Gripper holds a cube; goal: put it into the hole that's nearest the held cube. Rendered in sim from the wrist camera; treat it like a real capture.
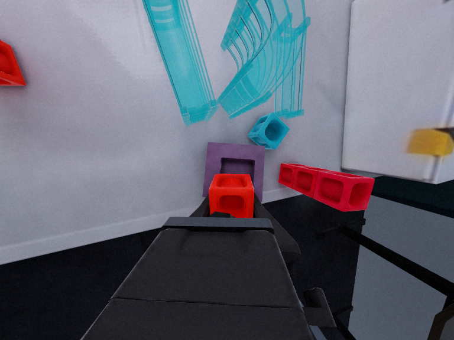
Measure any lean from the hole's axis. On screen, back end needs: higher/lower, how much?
Higher, 26°
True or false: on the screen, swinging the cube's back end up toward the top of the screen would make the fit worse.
False
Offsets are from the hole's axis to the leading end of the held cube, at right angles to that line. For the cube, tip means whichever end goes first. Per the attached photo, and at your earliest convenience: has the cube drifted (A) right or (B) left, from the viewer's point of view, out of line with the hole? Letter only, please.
B
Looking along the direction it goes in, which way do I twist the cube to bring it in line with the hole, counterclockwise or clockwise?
Twist it 4° clockwise.
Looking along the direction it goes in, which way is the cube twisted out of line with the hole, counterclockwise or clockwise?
It's twisted 4° counterclockwise out of line.
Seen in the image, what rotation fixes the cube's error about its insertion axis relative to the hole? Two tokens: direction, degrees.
clockwise 4
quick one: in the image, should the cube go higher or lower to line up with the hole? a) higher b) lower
a
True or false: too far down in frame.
True
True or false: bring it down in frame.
False
